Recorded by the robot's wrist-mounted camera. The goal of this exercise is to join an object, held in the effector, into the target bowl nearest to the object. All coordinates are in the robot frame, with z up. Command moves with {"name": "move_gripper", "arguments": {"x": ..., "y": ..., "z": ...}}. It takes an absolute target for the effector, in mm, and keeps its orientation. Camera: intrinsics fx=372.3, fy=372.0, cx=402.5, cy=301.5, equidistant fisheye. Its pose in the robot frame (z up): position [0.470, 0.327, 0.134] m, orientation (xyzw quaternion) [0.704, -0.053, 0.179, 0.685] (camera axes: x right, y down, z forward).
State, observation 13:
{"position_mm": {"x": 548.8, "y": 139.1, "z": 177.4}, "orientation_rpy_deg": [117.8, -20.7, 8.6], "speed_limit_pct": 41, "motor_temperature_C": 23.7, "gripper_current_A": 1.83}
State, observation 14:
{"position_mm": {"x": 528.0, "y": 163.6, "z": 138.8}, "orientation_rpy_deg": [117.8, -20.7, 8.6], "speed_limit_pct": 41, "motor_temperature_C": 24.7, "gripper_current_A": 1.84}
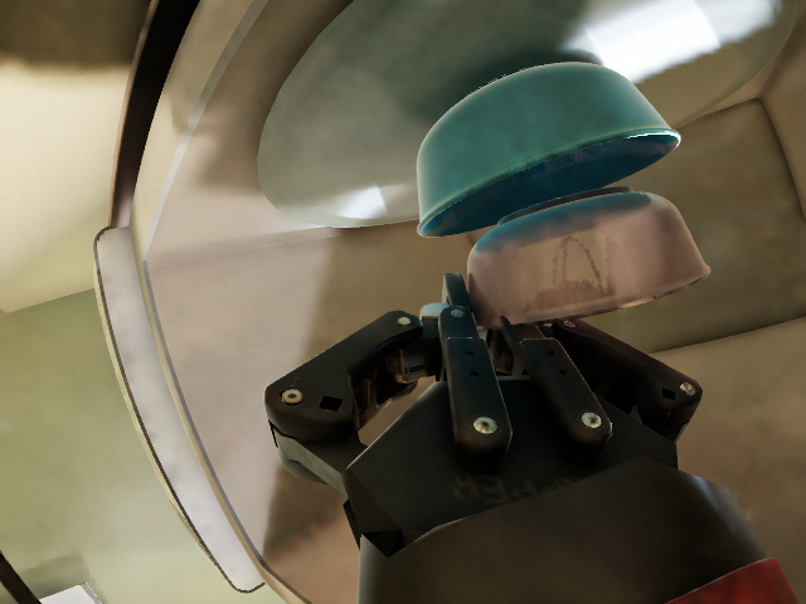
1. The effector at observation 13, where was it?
{"x": 548.8, "y": 139.1, "z": 177.4}
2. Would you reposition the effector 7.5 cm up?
{"name": "move_gripper", "arguments": {"x": 528.0, "y": 163.6, "z": 213.8}}
